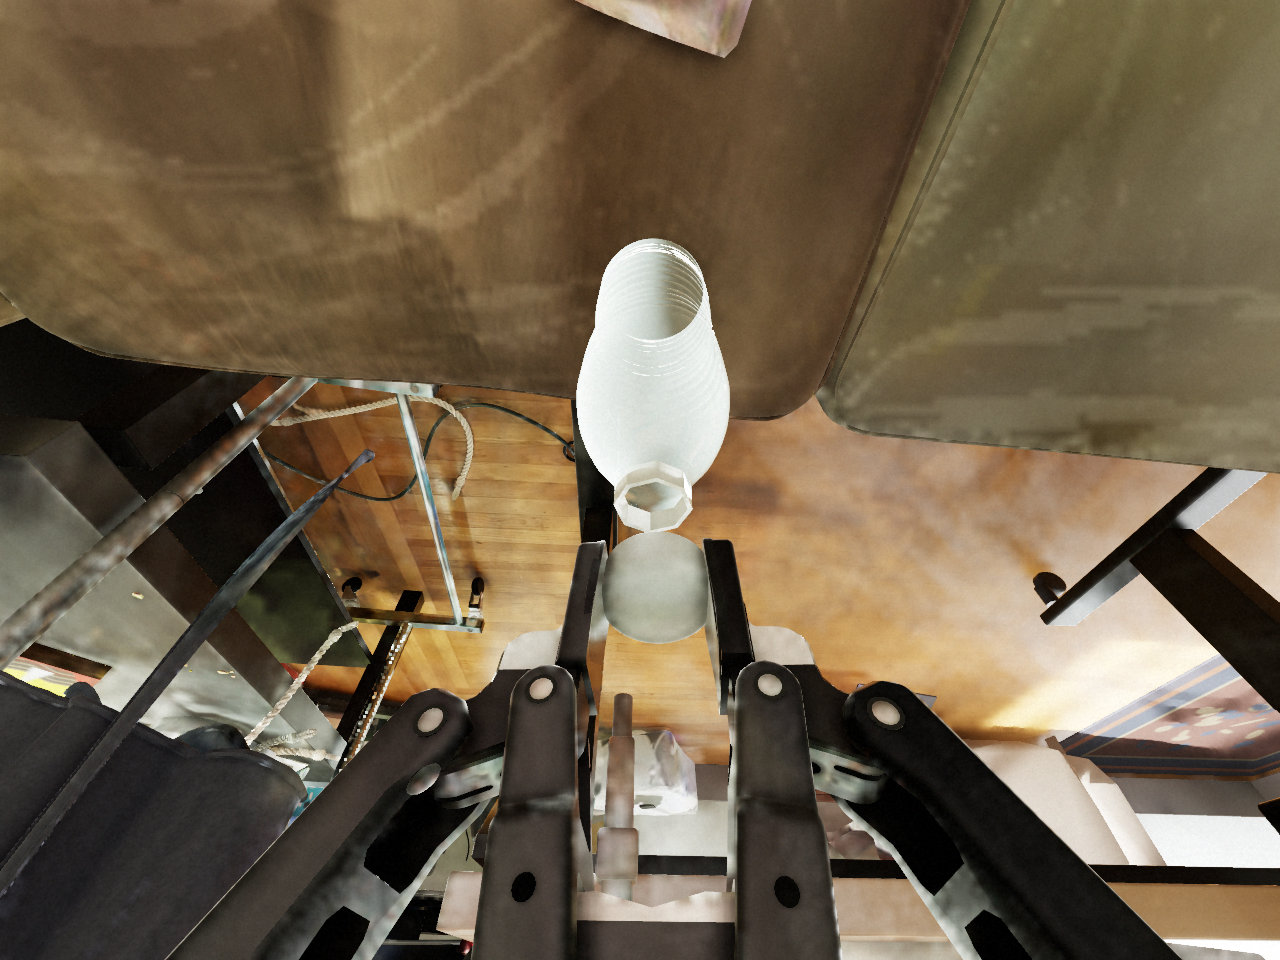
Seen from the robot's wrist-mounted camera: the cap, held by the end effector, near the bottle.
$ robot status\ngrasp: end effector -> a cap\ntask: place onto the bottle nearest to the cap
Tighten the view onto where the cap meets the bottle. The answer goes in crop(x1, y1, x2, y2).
crop(560, 390, 800, 630)
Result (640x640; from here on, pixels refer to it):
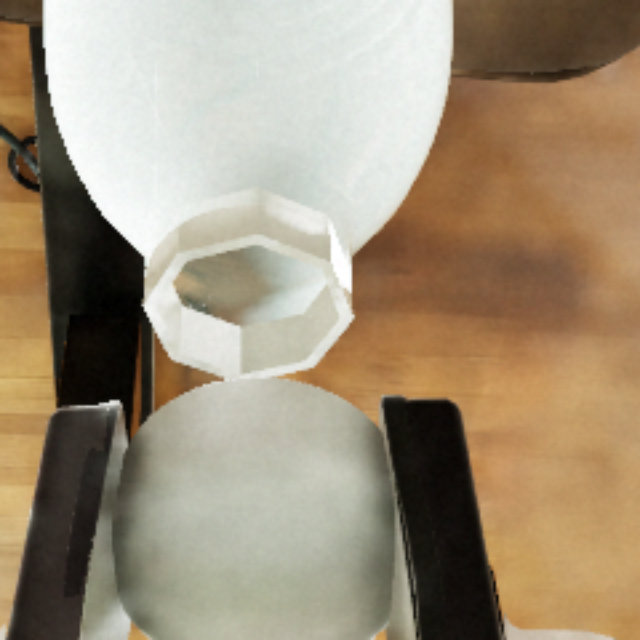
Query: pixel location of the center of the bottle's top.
(248, 313)
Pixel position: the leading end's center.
(259, 492)
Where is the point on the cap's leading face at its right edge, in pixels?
(403, 492)
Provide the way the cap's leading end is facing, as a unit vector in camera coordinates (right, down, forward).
[0.04, -0.48, 0.88]
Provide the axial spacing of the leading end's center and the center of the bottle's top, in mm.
24.5
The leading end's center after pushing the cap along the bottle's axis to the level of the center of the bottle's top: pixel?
(255, 323)
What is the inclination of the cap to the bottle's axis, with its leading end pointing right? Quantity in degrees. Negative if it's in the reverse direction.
1
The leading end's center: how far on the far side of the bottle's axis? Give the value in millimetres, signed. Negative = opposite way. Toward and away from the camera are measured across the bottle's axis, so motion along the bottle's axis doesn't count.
1.6
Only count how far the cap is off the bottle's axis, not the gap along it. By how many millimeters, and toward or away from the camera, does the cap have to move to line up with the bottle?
1.6 mm toward the camera.
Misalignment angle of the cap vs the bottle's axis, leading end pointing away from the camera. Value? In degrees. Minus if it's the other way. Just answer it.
13
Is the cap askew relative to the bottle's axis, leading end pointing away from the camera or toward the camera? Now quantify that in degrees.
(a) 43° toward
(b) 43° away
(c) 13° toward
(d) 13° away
d
